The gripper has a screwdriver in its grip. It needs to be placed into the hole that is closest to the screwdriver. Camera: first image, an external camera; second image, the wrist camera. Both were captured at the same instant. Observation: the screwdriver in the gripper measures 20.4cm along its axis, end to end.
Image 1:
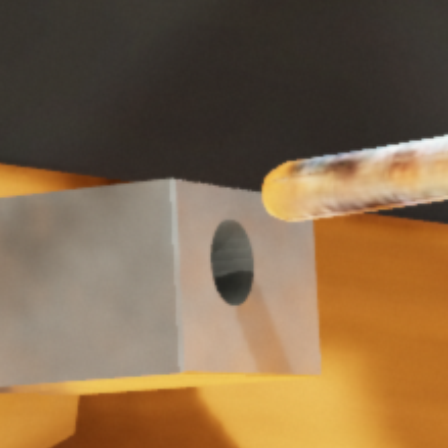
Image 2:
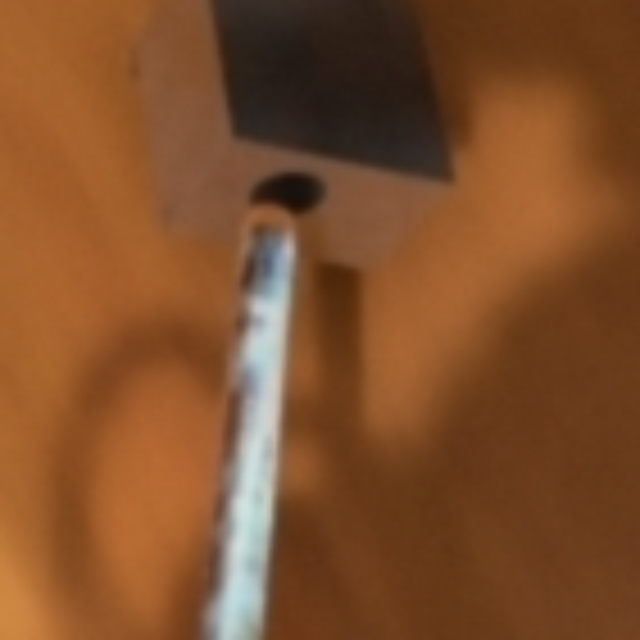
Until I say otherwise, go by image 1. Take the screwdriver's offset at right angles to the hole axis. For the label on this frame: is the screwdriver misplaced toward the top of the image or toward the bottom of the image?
Top

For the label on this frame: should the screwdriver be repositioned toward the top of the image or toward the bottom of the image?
Bottom

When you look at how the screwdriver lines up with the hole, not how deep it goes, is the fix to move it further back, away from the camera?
Yes

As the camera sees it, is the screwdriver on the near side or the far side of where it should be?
the near side

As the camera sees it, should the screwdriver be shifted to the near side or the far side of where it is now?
the far side

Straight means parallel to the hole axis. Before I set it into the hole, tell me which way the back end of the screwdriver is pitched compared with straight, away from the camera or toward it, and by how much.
Toward the camera by 11°

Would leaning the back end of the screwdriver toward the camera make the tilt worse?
Yes

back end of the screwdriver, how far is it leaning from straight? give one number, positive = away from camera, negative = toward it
-11°
